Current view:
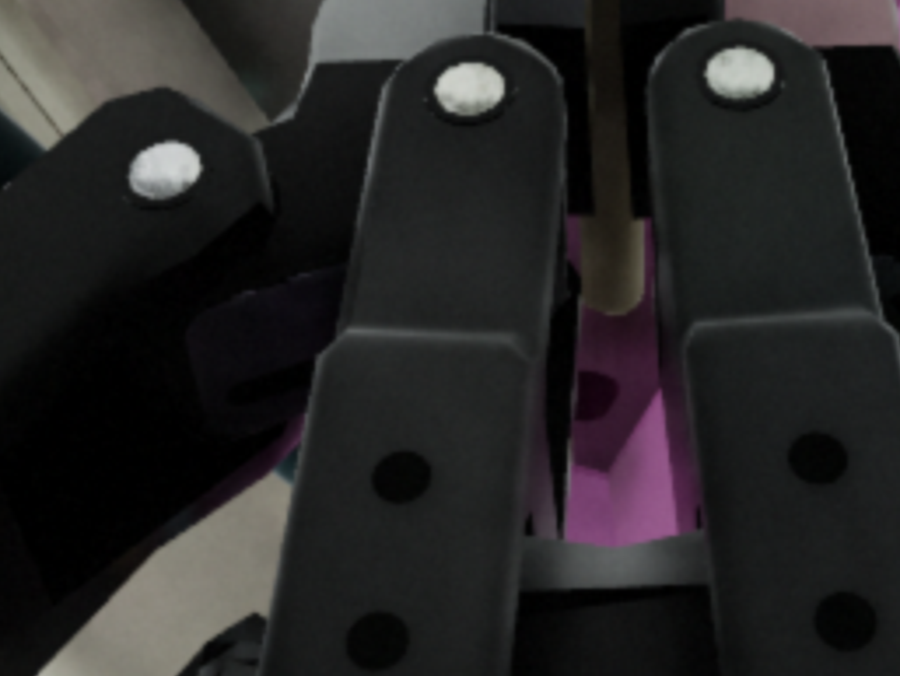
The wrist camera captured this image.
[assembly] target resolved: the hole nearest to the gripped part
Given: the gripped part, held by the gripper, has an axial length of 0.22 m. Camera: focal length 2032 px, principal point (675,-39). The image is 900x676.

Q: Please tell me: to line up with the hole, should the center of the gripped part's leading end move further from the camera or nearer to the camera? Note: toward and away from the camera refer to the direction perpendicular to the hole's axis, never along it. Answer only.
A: nearer
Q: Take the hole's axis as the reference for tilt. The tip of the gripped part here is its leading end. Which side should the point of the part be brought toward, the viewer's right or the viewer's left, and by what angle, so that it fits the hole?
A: The viewer's right, 6°
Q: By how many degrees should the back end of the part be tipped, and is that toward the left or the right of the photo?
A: 6°, toward the left.
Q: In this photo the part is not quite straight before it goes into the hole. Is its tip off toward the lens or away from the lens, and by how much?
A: Toward the lens, 10°
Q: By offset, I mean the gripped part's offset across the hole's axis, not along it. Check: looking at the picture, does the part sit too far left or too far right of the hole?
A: Too far right
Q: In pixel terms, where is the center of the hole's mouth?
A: (582,395)
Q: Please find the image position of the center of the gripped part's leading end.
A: (612,302)
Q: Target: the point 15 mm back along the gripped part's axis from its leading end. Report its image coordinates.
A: (610,135)
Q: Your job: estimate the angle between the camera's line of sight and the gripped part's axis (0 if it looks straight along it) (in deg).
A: 60 degrees
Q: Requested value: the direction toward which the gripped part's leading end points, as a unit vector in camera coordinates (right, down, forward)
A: [0.00, 0.94, 0.35]
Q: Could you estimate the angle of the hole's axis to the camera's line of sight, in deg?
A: 47 degrees
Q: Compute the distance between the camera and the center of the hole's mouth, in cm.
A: 16.2 cm
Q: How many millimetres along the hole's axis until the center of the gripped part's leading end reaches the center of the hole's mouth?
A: 1.2 mm
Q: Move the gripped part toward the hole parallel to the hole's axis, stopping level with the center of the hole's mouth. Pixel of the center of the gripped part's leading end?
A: (614,313)
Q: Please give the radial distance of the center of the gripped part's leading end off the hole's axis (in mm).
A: 9.7 mm
